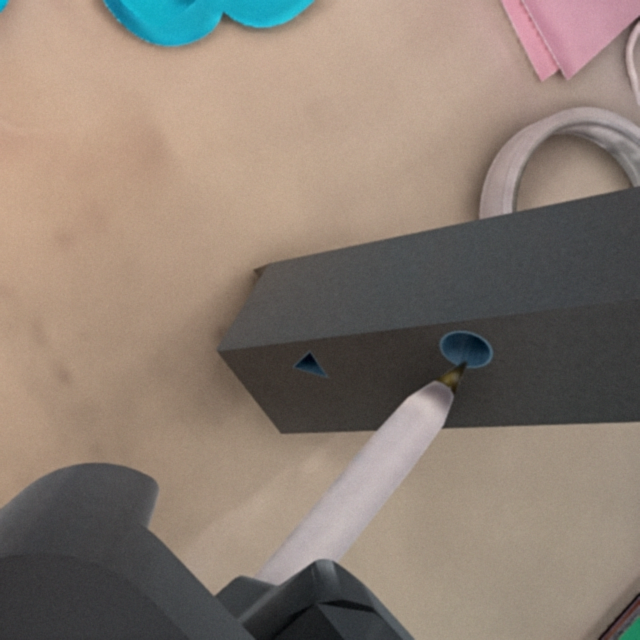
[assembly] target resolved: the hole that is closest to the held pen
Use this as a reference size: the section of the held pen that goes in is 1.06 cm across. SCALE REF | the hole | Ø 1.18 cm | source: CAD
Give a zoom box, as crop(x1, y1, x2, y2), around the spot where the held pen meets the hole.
crop(330, 260, 580, 510)
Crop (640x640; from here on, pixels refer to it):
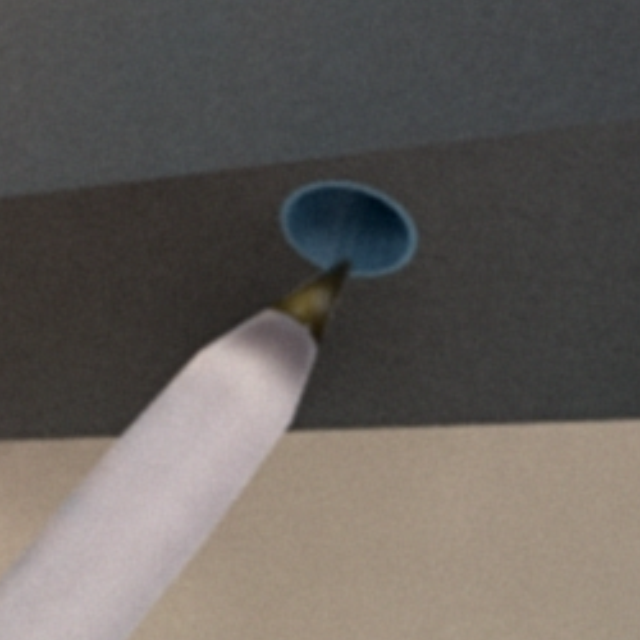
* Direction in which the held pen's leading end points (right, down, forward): [0.63, -0.63, 0.46]
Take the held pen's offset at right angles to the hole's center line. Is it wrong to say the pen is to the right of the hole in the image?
No
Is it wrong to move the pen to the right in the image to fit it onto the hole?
Yes
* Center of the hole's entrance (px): (347, 229)
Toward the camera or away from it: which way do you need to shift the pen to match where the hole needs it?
Away
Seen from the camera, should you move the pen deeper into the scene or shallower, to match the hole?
Deeper
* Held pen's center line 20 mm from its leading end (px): (221, 415)
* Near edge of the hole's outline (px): (360, 189)
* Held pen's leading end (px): (347, 261)
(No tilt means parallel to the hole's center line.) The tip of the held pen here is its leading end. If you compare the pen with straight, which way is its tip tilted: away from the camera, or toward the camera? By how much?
Toward the camera, 6 degrees
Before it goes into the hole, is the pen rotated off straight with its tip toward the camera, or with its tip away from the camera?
It's rotated with its tip toward the camera.
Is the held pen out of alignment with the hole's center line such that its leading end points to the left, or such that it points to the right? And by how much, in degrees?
18 degrees right
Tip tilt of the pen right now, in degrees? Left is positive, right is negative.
-18°
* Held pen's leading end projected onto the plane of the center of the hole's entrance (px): (365, 203)
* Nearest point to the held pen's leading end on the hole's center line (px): (329, 288)
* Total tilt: 19 degrees
